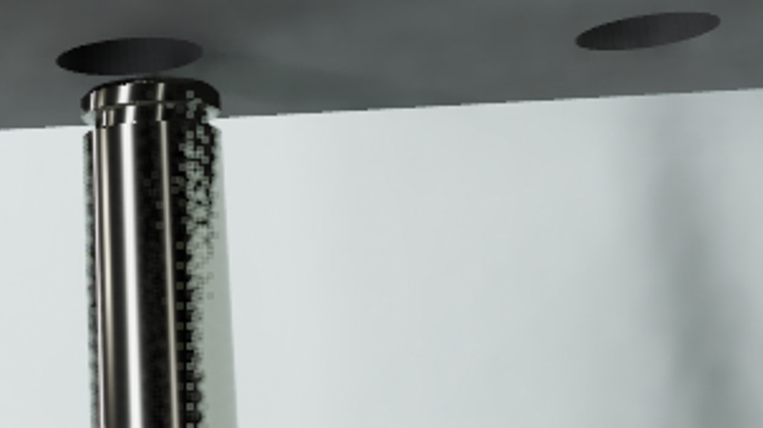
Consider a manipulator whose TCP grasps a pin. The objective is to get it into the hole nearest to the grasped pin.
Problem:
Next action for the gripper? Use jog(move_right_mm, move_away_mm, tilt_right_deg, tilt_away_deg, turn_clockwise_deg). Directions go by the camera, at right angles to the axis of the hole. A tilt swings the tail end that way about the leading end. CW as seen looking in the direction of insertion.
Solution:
jog(-1.5, -1.6, 2, 0, 0)
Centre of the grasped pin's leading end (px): (150, 91)
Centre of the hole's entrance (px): (130, 57)
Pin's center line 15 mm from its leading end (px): (157, 266)
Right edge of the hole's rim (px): (204, 52)
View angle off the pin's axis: 77°
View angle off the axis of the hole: 76°
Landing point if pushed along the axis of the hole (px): (148, 60)
